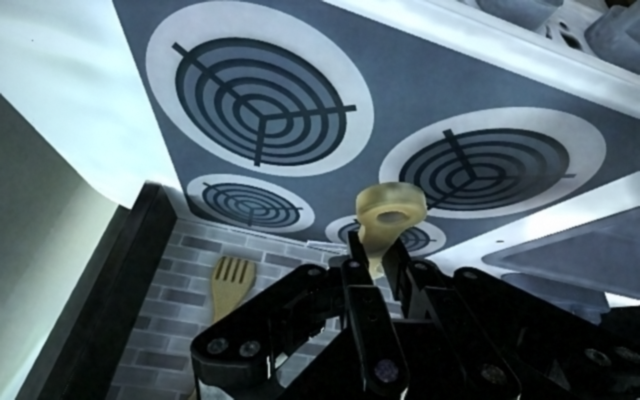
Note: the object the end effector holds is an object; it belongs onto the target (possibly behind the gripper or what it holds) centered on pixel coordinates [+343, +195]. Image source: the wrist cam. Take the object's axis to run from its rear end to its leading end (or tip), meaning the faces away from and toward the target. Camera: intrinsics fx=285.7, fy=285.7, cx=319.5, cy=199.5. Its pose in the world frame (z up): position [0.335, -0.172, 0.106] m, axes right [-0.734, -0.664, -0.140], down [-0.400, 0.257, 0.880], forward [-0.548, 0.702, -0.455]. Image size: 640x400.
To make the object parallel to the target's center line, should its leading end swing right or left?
Right
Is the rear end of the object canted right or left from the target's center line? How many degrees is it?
Right, 7°
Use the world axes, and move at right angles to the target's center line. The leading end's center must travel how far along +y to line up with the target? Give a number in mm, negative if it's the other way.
26
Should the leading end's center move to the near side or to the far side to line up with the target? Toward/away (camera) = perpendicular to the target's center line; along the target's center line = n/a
Far side
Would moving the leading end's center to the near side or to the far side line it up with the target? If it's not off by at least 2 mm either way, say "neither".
Far side
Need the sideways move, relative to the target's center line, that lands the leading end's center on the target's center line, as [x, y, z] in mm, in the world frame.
[4.4, 26.2, 0.0]
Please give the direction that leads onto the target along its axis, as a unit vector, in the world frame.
[0.00, 0.00, -1.00]
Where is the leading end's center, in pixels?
[370, 246]
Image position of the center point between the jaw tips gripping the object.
[370, 246]
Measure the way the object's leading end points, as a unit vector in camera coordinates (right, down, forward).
[0.02, -0.88, 0.47]
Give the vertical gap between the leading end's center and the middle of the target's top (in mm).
44 mm
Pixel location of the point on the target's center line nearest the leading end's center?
[336, 250]
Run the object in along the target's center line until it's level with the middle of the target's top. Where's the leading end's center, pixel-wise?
[373, 188]
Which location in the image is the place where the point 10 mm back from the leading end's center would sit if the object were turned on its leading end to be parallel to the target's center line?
[369, 261]
